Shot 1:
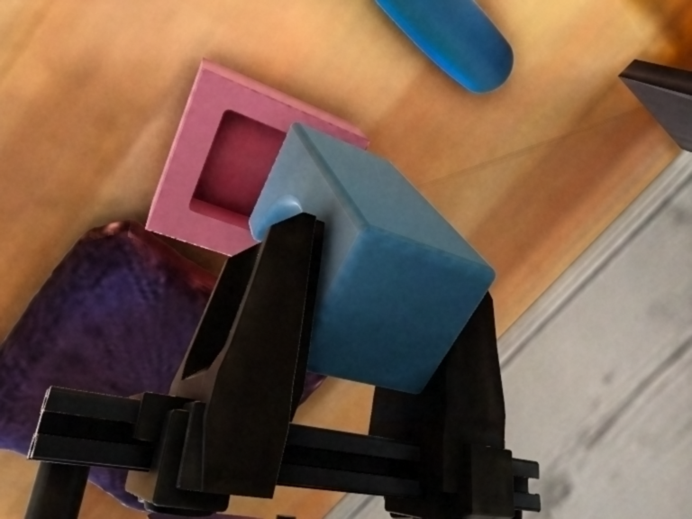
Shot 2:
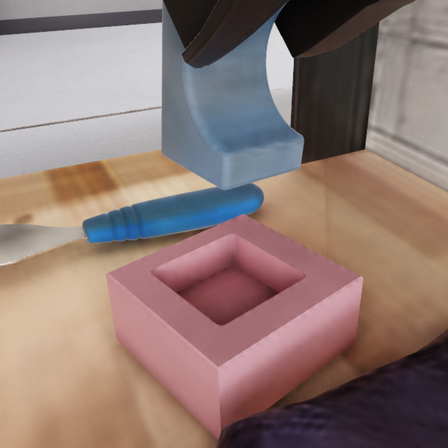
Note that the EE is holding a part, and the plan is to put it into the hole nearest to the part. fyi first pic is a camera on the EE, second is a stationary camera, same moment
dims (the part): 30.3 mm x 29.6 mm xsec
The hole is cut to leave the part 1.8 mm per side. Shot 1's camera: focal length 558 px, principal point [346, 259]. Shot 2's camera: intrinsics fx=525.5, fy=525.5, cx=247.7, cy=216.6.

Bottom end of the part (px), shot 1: [319, 191]
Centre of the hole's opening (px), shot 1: [257, 179]
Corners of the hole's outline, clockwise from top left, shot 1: [225, 107], [327, 149], [285, 242], [187, 209]
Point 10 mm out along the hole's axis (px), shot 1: [259, 189]
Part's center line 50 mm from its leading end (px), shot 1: [378, 291]
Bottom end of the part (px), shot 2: [230, 163]
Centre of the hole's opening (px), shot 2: [227, 273]
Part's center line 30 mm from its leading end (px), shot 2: [238, 58]
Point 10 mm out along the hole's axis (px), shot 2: [226, 244]
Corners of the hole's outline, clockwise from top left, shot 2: [148, 271], [232, 232], [308, 276], [220, 327]
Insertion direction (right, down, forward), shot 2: [0.01, 0.87, 0.49]
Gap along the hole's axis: 29 mm
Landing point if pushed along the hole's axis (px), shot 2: [232, 245]
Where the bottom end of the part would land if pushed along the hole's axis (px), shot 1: [303, 161]
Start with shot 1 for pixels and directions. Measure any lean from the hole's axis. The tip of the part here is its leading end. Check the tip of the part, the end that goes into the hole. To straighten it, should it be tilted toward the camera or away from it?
Away from it
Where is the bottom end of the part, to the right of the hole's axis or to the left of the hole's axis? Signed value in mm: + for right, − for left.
15
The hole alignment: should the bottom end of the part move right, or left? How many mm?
Left, 15 mm
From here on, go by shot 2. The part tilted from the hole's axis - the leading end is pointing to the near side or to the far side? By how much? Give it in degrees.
Near side, 1.1 degrees
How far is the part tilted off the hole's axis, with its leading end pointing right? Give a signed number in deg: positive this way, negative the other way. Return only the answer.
-5.2
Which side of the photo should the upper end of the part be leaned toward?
The left.
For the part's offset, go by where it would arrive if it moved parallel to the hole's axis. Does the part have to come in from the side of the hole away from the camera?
Yes
